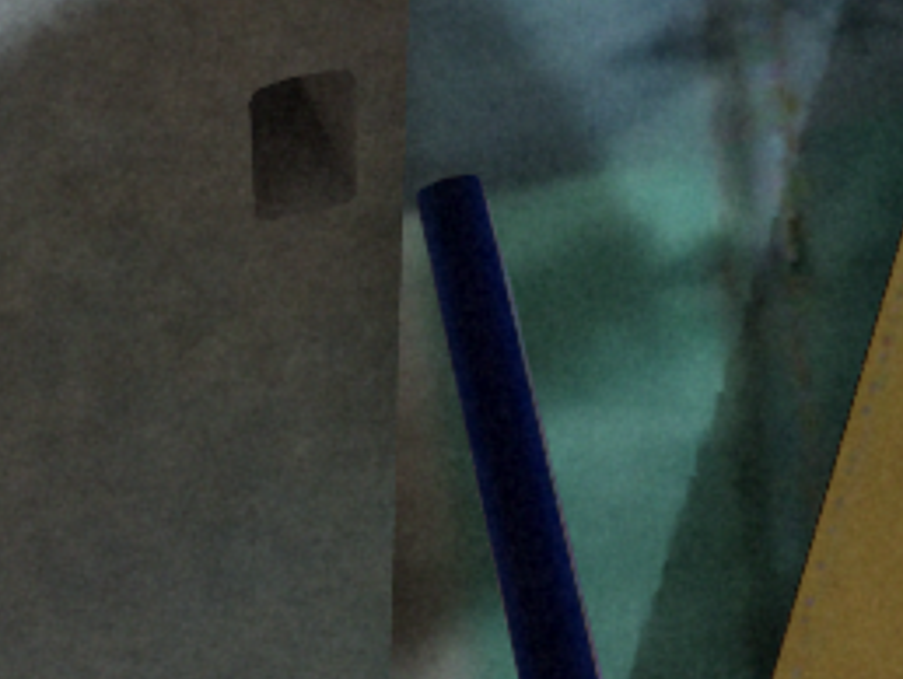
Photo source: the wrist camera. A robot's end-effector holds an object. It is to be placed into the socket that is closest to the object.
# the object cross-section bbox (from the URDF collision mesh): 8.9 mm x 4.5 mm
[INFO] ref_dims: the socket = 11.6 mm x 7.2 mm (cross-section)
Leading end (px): (461, 230)
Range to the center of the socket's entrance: 17.3 cm
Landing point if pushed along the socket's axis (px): (429, 163)

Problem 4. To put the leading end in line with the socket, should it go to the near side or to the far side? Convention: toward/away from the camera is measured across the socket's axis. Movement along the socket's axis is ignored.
Near side

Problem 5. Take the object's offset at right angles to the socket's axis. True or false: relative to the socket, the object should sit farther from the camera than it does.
False

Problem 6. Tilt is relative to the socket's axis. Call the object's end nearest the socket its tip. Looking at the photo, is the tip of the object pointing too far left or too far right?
It's pointing too far right.

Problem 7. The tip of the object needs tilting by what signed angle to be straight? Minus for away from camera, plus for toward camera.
+11°

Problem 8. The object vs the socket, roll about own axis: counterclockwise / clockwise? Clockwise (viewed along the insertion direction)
Counterclockwise

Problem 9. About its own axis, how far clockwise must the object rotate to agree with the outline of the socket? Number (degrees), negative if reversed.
15

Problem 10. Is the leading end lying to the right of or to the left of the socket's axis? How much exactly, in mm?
Right, 7.0 mm
